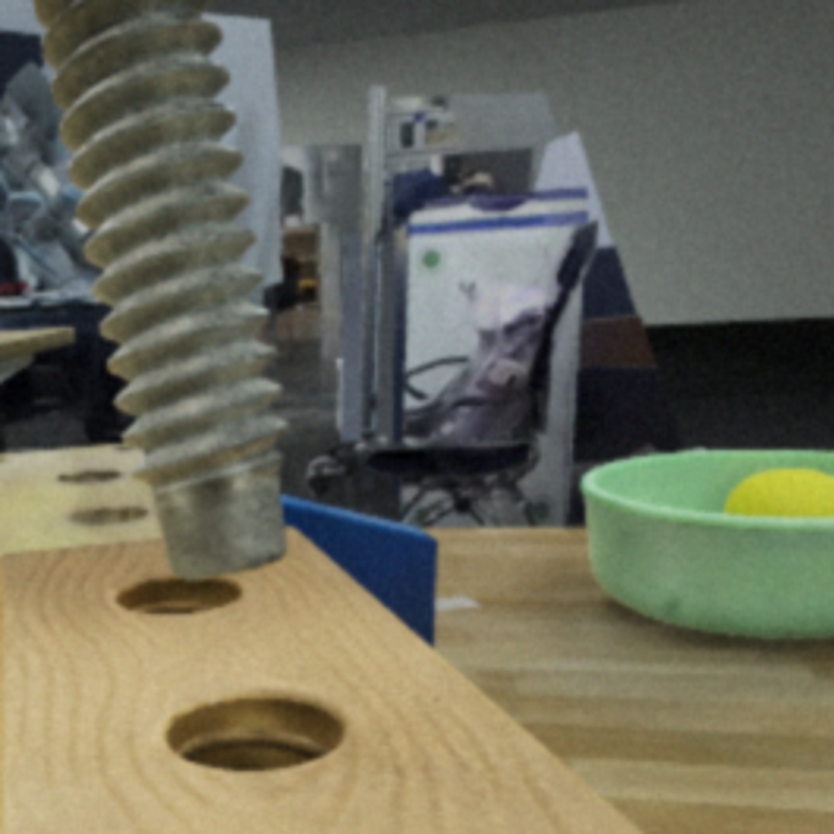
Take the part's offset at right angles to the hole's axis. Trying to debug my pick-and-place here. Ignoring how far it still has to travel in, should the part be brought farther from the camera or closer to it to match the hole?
Farther

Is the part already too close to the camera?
Yes

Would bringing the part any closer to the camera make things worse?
Yes

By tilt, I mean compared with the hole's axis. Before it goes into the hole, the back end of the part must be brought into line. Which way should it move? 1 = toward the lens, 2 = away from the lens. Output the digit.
1

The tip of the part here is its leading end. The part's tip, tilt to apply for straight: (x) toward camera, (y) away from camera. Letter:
y

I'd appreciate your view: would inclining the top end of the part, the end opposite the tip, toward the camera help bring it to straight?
Yes

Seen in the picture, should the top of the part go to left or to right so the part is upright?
right

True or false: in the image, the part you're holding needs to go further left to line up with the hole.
False

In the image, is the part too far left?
Yes
